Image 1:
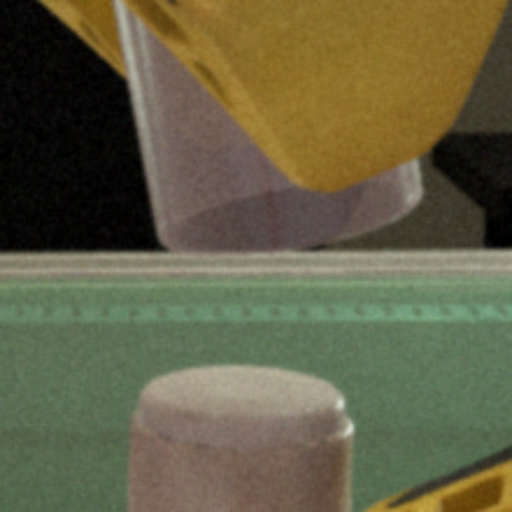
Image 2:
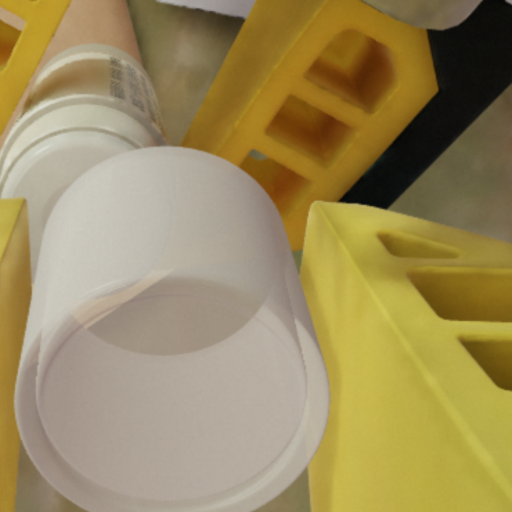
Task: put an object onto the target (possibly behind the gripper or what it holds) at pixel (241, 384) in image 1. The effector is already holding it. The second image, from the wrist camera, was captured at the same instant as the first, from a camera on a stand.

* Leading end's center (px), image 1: (289, 217)
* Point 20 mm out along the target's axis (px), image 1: (245, 187)
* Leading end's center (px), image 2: (164, 258)
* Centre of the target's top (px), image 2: (81, 222)
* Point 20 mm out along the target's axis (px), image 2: (73, 273)
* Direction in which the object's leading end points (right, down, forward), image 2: [0.00, -0.44, 0.90]
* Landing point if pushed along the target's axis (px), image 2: (159, 213)
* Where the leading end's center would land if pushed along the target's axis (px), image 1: (284, 406)
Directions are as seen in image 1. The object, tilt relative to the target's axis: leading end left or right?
Right
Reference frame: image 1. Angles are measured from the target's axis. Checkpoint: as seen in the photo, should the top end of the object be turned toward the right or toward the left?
right
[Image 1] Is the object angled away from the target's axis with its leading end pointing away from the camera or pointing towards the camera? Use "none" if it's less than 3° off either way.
Away
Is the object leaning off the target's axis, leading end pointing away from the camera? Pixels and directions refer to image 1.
Yes
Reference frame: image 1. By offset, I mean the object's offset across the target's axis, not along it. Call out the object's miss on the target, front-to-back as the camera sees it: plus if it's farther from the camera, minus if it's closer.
-8.3 mm
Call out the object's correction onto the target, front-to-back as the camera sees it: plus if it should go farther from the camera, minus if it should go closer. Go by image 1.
+8.3 mm
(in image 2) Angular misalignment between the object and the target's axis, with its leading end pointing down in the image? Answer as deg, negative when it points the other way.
-11.2
